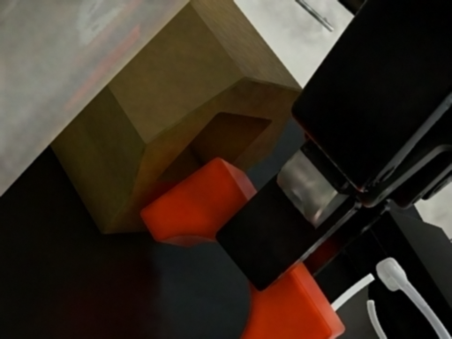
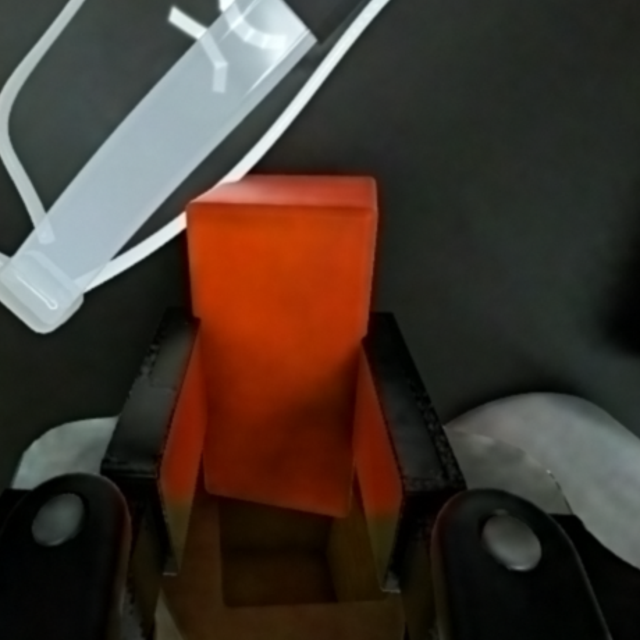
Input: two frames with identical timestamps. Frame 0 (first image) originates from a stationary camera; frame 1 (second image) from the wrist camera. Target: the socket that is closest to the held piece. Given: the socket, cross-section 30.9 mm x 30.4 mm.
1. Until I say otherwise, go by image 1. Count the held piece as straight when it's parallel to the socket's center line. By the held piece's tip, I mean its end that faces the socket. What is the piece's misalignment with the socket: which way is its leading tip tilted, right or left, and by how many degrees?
Right, 1.7 degrees
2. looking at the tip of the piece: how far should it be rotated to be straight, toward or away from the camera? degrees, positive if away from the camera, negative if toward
+6.3°
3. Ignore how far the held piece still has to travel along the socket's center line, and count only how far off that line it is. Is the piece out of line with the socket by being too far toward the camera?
No
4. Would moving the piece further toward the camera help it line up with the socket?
Yes
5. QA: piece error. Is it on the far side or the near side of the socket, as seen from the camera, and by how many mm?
Far side, 6.5 mm
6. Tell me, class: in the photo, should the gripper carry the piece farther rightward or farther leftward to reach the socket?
It should carry it farther rightward.
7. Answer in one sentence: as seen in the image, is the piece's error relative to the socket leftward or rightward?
Its error is leftward.
